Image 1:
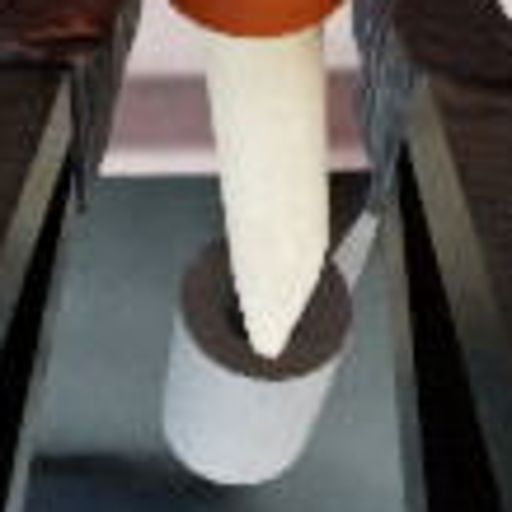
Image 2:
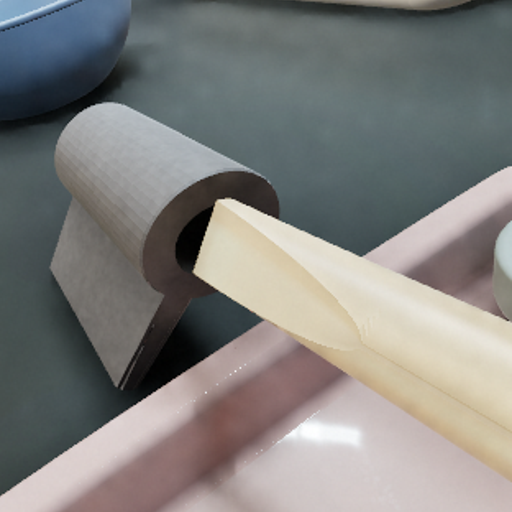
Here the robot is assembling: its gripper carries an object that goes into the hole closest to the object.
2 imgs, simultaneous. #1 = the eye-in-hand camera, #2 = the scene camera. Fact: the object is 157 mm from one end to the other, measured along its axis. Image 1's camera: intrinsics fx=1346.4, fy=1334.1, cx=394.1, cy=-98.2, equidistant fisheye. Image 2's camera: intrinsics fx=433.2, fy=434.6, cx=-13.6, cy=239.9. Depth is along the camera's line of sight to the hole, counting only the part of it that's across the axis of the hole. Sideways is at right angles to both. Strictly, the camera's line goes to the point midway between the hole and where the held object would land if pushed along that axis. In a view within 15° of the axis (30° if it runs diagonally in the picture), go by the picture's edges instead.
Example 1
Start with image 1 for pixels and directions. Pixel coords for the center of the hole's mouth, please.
(267, 303)
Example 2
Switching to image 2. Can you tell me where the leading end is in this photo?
(210, 236)
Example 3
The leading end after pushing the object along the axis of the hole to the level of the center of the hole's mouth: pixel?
(198, 226)
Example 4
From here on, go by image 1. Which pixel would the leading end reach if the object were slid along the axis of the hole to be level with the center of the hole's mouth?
(281, 327)
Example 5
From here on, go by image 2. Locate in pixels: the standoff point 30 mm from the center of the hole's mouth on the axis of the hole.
(377, 372)
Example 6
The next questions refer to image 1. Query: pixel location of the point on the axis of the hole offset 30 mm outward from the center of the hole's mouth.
(295, 199)
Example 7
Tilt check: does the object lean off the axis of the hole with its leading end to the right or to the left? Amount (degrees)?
9° right
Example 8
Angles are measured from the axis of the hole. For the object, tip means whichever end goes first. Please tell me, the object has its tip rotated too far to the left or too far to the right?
Too far to the right.
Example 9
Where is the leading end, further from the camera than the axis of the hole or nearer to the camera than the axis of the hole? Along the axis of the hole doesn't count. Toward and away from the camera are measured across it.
nearer
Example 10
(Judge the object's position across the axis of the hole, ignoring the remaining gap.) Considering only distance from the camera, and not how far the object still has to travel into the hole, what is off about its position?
It is too close to the camera
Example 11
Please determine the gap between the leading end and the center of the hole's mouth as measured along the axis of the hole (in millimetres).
3.3
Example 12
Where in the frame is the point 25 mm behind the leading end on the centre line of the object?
(278, 233)
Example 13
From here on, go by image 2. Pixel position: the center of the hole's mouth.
(211, 240)
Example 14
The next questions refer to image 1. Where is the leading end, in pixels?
(284, 317)
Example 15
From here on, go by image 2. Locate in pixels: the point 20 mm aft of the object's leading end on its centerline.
(337, 305)
